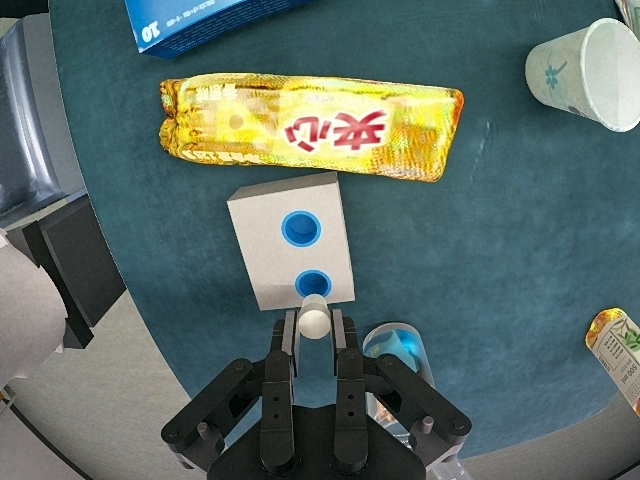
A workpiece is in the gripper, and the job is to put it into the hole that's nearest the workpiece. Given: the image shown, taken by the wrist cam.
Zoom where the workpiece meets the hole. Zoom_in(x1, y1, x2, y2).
zoom_in(270, 240, 370, 340)
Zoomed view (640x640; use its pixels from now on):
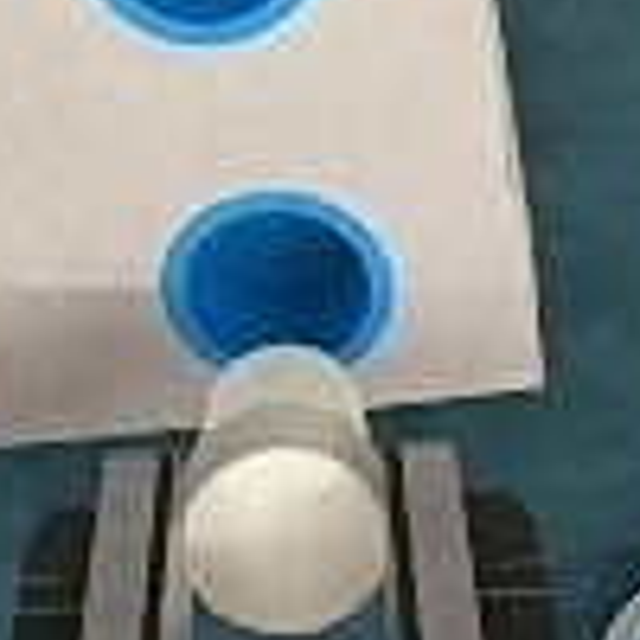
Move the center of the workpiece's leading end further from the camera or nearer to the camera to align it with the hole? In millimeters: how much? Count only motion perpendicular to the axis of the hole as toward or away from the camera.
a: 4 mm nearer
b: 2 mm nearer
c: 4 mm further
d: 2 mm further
d
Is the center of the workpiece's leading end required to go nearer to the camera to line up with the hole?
no
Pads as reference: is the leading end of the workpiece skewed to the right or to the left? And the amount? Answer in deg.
0°
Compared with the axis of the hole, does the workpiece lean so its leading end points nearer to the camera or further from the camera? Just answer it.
further
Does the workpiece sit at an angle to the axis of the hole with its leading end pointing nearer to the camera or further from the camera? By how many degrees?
11° further
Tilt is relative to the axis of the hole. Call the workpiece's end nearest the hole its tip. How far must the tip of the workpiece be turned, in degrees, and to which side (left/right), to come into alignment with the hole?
2 degrees, right
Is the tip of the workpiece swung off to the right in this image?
No.
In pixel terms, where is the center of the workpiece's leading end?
x=284, y=410
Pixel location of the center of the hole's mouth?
x=276, y=290
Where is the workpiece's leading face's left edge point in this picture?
x=208, y=404
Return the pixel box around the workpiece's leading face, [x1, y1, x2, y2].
[208, 341, 361, 477]
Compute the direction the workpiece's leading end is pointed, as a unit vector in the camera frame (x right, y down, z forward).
[-0.01, -0.25, 0.97]
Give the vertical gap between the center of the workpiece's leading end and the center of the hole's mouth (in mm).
26
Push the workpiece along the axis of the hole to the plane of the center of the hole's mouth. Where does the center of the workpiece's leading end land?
x=297, y=279
